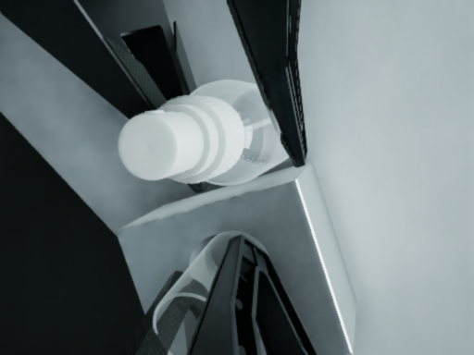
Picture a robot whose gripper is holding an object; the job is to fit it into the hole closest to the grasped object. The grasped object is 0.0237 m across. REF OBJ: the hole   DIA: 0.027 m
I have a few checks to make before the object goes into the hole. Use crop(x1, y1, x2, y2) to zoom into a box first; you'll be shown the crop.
crop(160, 160, 350, 350)
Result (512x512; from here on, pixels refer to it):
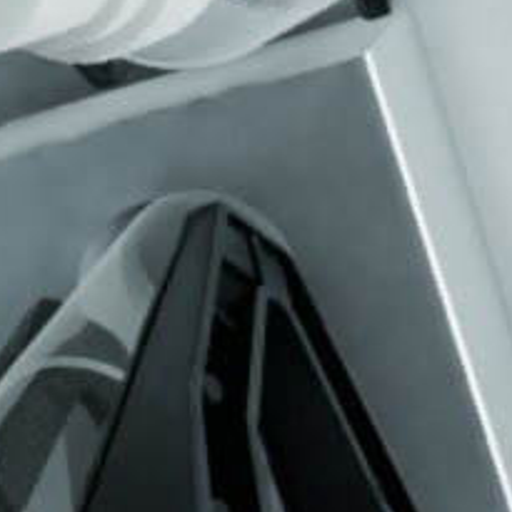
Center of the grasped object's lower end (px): (208, 276)
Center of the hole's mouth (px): (174, 299)
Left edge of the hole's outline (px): (78, 289)
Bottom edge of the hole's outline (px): (174, 395)
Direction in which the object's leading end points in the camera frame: [0.30, -0.29, 0.91]
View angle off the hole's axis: 27 deg
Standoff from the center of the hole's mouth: 4.5 mm
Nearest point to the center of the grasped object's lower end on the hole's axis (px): (164, 311)
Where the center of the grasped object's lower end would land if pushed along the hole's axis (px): (217, 265)
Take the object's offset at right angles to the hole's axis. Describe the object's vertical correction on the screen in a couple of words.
Move it down
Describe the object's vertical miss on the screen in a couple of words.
Too far up
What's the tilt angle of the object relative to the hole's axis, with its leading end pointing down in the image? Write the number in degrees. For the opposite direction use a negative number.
-8
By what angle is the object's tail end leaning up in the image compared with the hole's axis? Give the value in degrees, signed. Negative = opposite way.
-8
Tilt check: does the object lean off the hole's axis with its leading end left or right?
Right
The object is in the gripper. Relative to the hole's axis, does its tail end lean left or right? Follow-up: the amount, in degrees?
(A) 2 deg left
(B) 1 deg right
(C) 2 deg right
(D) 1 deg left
A
